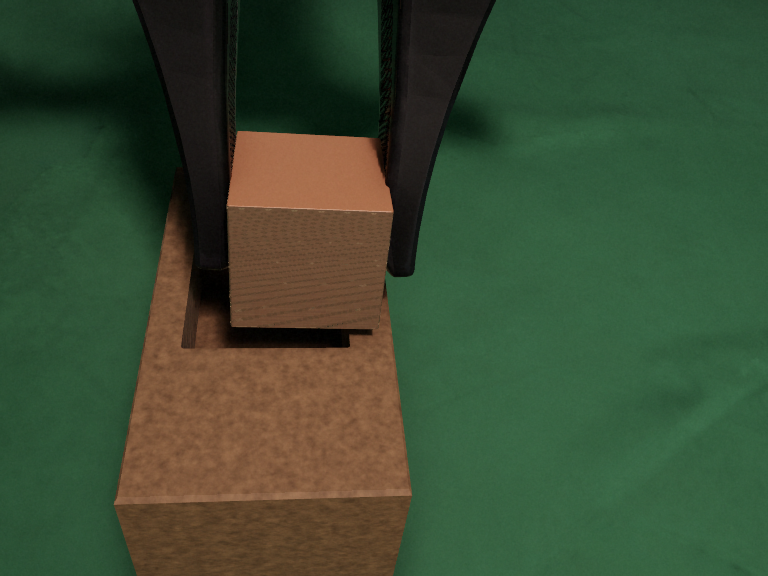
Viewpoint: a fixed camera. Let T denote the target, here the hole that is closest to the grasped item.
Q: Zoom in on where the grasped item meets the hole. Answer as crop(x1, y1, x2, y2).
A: crop(100, 0, 560, 460)
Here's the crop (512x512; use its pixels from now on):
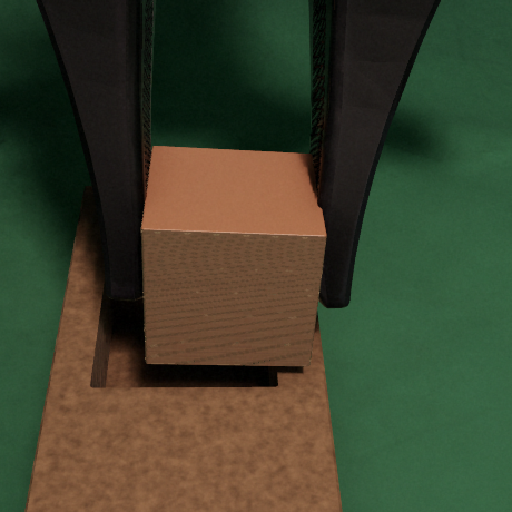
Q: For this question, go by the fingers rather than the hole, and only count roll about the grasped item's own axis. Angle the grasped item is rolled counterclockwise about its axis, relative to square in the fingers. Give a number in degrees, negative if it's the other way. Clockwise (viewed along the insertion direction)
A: 1
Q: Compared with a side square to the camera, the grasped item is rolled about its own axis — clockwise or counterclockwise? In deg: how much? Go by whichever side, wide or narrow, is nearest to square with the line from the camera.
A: counterclockwise, 2°
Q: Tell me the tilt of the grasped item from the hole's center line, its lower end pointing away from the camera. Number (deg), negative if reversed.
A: -7
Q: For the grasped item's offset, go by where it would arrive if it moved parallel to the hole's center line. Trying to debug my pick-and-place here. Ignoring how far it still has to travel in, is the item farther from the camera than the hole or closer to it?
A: Closer
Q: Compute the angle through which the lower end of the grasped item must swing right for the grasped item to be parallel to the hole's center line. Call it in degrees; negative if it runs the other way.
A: 1
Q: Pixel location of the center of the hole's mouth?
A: (187, 323)
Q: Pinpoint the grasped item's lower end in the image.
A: (228, 317)
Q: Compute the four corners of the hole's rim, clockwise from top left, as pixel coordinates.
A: (106, 266), (270, 268), (278, 387), (89, 388)
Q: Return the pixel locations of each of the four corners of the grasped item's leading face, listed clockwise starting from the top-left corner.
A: (155, 271), (298, 276), (310, 367), (145, 364)
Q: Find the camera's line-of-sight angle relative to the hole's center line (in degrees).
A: 45°
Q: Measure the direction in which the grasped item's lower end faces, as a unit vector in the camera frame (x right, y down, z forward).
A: [-0.10, 0.78, 0.62]
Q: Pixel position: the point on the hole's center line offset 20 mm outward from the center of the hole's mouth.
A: (185, 247)
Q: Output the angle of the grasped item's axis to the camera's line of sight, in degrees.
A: 52°
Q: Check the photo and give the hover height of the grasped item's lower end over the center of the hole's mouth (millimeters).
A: 3.2 mm
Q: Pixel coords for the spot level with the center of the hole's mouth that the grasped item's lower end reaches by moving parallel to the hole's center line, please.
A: (228, 328)
